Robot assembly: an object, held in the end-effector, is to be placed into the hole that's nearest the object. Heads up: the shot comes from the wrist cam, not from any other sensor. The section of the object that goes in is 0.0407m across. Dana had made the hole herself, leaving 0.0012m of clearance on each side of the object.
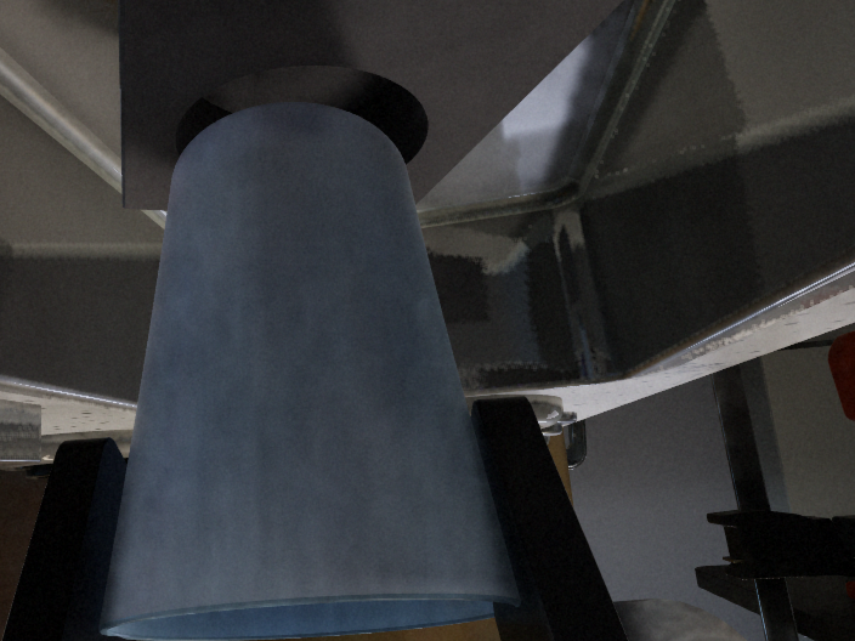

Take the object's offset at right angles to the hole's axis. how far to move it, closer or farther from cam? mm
farther, 2.9 mm

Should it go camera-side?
No.

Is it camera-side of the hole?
Yes.

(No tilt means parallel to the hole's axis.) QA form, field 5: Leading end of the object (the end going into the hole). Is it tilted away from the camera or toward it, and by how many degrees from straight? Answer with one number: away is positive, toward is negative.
16°

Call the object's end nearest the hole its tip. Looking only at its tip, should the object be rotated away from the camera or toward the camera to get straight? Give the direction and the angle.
Toward the camera, 16°

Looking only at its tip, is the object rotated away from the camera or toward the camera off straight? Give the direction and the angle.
Away from the camera, 16°

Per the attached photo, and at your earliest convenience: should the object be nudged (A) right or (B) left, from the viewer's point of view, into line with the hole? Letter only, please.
A

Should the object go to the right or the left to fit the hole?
It should go to the right.
